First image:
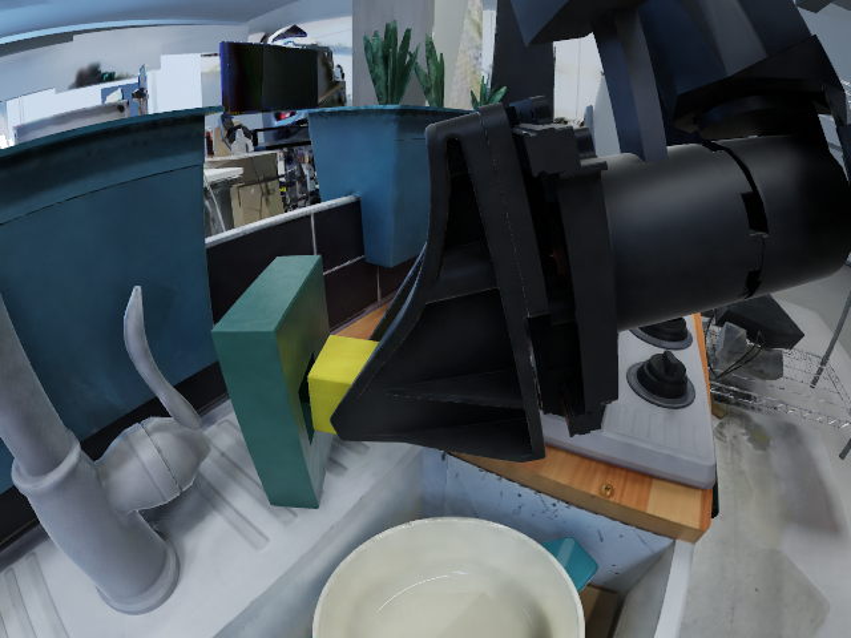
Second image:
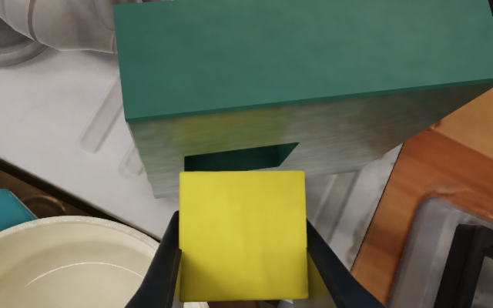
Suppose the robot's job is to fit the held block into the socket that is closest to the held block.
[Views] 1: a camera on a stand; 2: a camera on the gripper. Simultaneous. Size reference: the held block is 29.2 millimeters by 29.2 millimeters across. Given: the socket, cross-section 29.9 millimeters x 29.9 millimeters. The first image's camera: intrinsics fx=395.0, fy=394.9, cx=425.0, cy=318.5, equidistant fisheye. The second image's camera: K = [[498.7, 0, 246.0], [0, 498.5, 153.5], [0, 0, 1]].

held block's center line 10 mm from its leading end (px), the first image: (344, 385)
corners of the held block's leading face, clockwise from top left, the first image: (329, 334), (332, 386), (313, 430), (306, 375)
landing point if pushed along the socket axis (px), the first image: (307, 381)

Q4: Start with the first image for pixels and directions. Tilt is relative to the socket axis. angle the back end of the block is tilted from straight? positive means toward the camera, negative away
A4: +3°

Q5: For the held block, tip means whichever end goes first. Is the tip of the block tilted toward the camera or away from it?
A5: away
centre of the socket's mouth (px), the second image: (237, 162)

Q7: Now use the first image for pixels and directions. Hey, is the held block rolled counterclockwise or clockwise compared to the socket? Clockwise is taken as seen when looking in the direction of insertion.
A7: counterclockwise

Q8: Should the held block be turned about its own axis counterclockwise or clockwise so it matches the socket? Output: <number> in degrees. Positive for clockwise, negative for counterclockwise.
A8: 3
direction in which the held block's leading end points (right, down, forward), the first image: [-0.99, -0.13, 0.03]

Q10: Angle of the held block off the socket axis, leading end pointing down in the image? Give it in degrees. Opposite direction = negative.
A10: -9

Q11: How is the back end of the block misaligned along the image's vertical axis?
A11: Tilted down
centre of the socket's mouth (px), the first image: (311, 398)
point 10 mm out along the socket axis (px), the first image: (333, 398)
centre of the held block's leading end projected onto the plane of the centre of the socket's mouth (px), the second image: (235, 154)
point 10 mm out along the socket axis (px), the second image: (242, 196)
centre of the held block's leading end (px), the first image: (321, 381)
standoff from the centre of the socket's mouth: 0.6 cm

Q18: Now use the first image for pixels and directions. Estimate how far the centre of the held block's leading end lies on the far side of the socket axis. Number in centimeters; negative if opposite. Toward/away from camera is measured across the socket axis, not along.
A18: -0.7

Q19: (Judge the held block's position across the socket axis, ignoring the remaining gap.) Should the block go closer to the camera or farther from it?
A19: Farther
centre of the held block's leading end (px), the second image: (238, 177)

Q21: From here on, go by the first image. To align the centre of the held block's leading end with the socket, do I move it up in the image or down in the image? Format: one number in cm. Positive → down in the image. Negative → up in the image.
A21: 0.7

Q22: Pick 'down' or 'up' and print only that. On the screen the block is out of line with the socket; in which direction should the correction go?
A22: down

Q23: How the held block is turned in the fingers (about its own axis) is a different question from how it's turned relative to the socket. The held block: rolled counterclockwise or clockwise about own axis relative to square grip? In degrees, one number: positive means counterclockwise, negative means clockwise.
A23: 1
